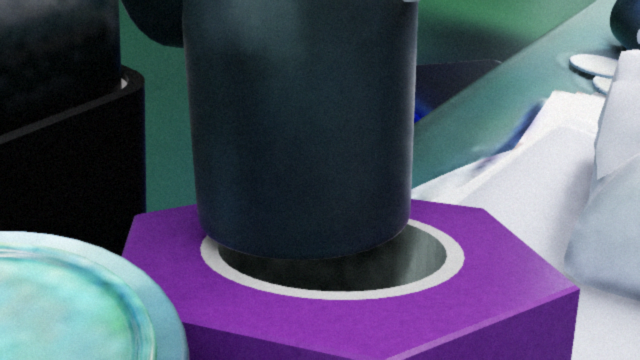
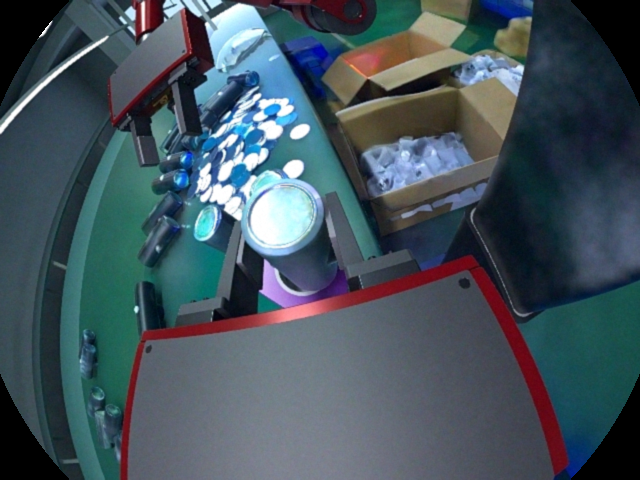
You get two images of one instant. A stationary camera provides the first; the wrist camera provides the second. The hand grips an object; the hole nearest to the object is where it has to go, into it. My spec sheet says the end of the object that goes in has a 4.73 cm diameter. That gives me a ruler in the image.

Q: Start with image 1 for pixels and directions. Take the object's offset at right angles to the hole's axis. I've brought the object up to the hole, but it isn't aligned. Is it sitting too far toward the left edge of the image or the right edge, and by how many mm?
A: The left edge, 6.3 mm
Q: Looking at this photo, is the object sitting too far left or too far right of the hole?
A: It's sitting too far left.
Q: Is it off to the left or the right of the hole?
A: left
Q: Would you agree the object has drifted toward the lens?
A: No
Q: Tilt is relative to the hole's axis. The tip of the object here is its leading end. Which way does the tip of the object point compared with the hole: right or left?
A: Right
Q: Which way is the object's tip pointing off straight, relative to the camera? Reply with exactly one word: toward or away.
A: away
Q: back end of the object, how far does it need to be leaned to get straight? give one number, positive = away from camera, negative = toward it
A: +7°
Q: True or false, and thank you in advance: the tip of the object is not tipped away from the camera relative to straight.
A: False
